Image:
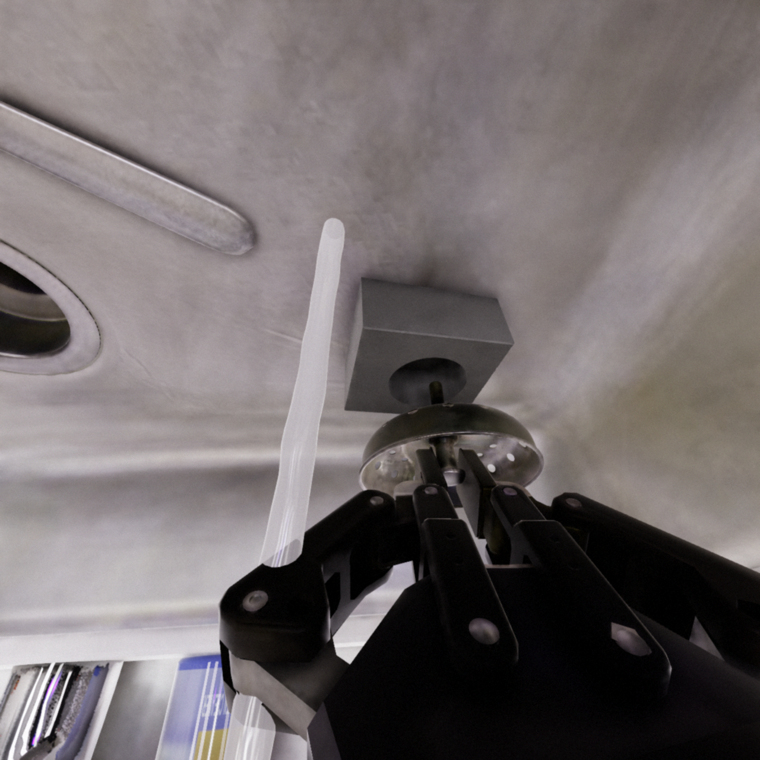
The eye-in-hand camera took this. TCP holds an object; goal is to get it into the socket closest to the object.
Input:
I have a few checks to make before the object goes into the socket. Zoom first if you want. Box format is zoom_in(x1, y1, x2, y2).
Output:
zoom_in(290, 290, 520, 520)
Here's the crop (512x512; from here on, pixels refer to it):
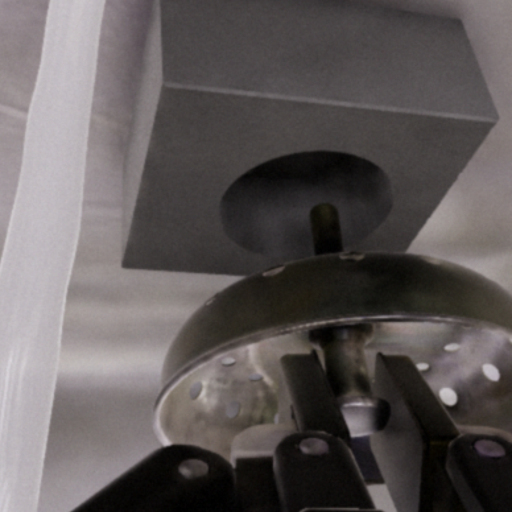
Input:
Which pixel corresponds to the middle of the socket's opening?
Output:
(305, 209)
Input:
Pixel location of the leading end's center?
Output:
(323, 209)
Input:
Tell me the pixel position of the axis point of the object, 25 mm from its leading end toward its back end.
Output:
(336, 300)
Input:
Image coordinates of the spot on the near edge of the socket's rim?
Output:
(295, 153)
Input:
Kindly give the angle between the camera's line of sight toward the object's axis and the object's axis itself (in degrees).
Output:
52.9
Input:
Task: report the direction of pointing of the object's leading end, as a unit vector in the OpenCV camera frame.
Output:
[-0.02, -0.78, 0.62]
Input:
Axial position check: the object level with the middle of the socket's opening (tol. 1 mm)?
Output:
yes
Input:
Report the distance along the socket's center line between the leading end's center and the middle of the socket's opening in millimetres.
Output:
0.7 mm
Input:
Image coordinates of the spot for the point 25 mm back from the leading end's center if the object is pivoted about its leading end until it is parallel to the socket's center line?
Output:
(340, 301)
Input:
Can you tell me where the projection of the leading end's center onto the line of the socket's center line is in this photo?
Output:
(306, 211)
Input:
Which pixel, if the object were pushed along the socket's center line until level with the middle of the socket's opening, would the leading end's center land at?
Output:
(322, 207)
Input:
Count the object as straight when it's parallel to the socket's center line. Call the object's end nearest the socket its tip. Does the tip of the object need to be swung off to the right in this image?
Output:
No.
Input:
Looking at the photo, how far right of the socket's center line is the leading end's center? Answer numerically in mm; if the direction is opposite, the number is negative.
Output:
4.0
